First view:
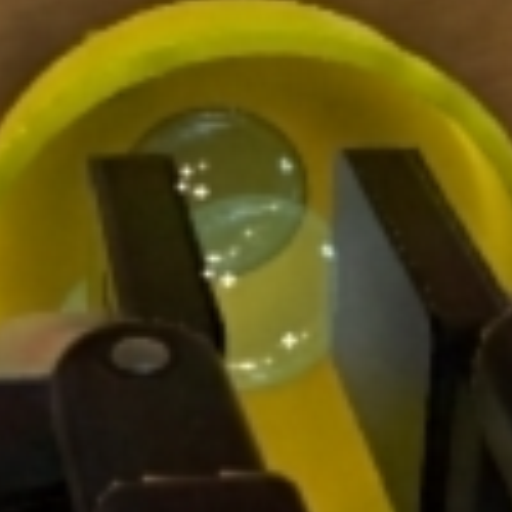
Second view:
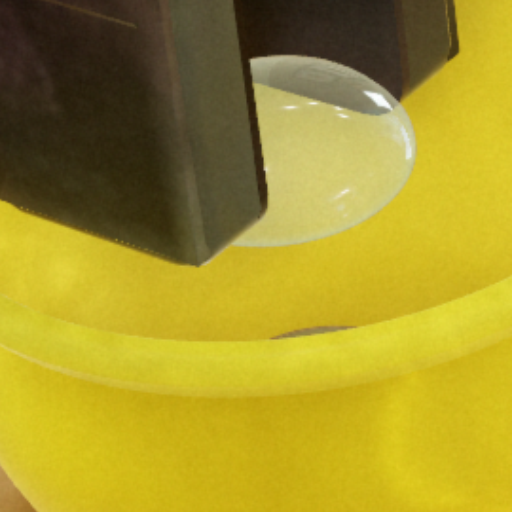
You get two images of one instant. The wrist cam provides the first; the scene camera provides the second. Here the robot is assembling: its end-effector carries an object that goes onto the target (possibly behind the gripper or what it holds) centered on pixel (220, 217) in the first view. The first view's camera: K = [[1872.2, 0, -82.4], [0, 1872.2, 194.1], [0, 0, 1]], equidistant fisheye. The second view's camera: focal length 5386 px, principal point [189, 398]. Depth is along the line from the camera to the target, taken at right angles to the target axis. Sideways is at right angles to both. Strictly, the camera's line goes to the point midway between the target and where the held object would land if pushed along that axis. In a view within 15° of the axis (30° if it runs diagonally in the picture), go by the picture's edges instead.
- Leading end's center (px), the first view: [242, 281]
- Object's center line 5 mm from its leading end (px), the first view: [251, 306]
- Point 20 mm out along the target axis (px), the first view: [247, 301]
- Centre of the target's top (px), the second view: [308, 362]
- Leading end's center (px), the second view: [278, 184]
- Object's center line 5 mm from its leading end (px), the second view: [272, 127]
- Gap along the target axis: 16 mm
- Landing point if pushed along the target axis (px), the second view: [307, 361]
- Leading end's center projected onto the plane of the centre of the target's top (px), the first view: [221, 215]
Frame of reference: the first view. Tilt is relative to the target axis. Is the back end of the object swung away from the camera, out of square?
Yes
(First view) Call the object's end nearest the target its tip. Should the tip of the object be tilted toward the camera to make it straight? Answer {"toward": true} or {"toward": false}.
{"toward": false}
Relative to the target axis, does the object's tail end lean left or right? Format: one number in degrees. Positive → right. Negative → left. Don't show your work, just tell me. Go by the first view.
0.8
